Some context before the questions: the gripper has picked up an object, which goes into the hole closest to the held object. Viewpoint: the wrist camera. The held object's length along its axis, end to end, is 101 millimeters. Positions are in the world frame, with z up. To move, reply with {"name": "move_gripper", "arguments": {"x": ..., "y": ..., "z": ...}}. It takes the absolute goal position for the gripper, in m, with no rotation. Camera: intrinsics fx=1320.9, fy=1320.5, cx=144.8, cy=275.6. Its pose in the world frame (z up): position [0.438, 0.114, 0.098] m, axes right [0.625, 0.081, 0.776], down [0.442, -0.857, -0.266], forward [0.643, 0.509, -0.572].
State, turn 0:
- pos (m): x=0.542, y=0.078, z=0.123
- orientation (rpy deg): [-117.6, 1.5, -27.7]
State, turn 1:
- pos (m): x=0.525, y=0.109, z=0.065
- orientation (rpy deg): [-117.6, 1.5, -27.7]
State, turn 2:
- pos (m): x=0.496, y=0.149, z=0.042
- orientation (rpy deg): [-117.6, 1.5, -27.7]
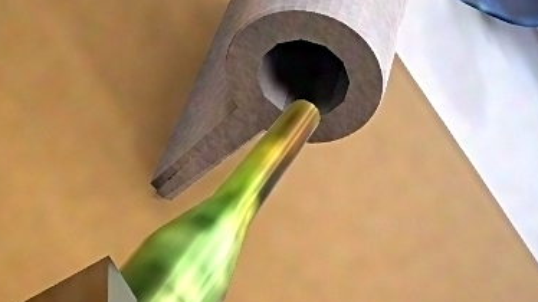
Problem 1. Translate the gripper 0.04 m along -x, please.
{"name": "move_gripper", "arguments": {"x": 0.456, "y": 0.149, "z": 0.042}}
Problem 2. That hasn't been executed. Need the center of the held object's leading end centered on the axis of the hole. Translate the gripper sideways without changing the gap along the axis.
{"name": "move_gripper", "arguments": {"x": 0.496, "y": 0.149, "z": 0.040}}
